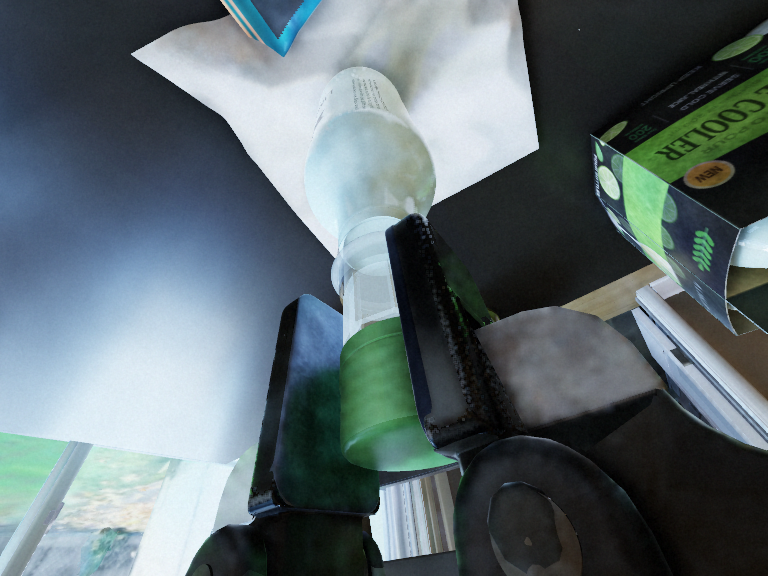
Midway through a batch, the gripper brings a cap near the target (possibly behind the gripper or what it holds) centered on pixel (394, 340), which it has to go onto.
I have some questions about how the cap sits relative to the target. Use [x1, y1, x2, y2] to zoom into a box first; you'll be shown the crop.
[290, 250, 550, 510]
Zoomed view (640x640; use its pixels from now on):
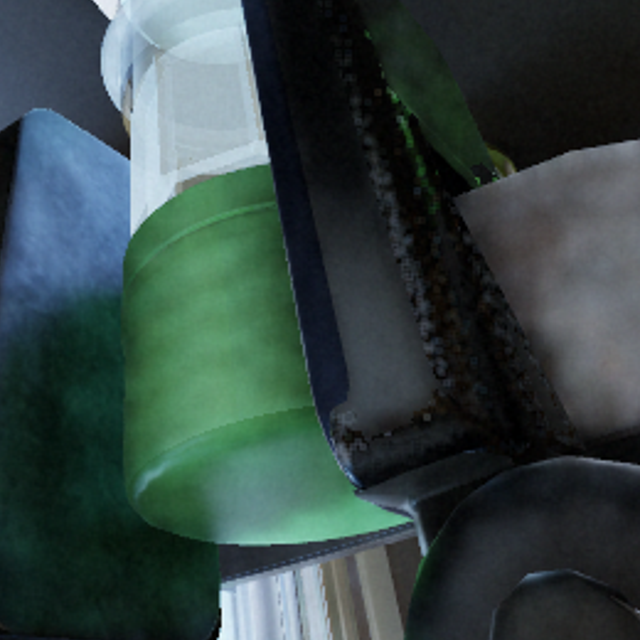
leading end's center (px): (282, 261)
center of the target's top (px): (257, 223)
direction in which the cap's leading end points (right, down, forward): [-0.09, -0.70, 0.71]
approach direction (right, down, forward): [-0.10, -0.71, 0.70]
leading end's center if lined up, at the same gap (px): (262, 253)
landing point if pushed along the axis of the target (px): (277, 231)
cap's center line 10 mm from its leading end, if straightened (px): (303, 382)

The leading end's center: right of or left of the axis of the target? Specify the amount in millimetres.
2 mm right

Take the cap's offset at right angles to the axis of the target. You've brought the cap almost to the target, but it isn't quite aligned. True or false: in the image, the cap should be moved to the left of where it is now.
True

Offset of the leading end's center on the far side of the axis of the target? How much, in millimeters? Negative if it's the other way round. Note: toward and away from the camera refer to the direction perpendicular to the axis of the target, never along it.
2

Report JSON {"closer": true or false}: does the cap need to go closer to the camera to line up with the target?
{"closer": true}

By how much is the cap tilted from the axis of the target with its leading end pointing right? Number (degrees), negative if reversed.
1

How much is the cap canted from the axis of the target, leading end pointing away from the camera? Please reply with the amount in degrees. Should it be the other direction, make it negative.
1

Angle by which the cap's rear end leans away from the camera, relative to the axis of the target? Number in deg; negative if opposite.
-1
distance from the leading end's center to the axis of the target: 2 mm
